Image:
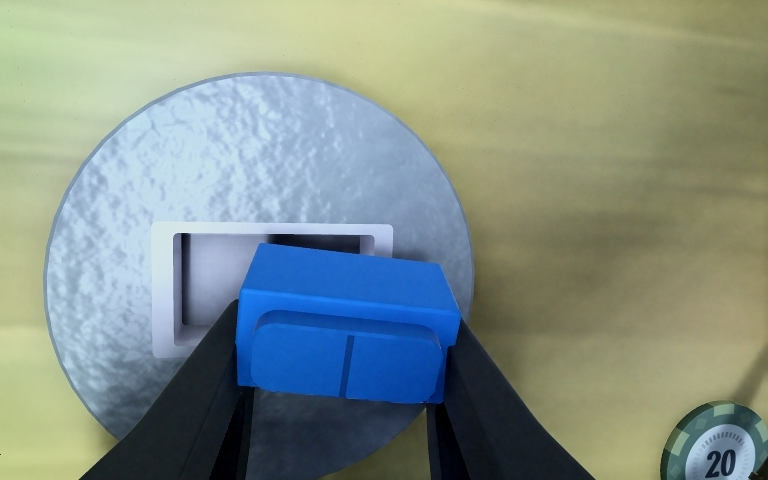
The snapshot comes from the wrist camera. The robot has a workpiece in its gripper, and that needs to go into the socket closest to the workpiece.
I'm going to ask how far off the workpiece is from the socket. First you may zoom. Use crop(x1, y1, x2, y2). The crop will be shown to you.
crop(100, 10, 570, 480)
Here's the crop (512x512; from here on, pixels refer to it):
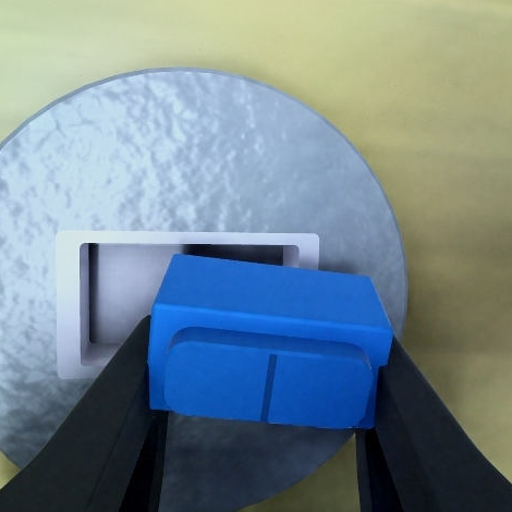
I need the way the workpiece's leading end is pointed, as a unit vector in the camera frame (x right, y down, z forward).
[-0.07, -0.33, 0.94]
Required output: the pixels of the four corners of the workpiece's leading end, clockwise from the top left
(172, 252), (372, 276), (355, 362), (164, 342)
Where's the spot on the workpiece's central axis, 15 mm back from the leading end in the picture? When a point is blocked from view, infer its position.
(268, 354)
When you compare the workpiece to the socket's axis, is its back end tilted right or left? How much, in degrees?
9° left
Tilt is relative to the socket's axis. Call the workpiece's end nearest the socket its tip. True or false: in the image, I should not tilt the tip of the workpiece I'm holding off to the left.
False
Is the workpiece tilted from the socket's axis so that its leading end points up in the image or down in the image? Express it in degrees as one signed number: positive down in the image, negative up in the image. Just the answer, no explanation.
-12
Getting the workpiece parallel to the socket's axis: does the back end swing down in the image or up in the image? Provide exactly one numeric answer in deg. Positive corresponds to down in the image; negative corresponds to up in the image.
-12
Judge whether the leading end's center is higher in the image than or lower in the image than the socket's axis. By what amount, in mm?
1 mm higher
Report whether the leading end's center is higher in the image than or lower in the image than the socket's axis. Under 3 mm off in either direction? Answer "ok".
ok
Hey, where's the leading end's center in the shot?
(267, 309)
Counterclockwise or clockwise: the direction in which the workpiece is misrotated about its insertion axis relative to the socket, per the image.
clockwise
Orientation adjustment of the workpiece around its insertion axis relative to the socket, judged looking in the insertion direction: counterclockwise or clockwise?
counterclockwise
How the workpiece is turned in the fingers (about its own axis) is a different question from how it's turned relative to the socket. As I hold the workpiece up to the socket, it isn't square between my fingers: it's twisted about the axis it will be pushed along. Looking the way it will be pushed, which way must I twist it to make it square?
Counterclockwise
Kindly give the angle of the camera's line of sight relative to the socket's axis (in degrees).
12
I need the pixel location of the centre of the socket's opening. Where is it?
(192, 304)
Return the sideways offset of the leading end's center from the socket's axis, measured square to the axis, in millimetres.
11
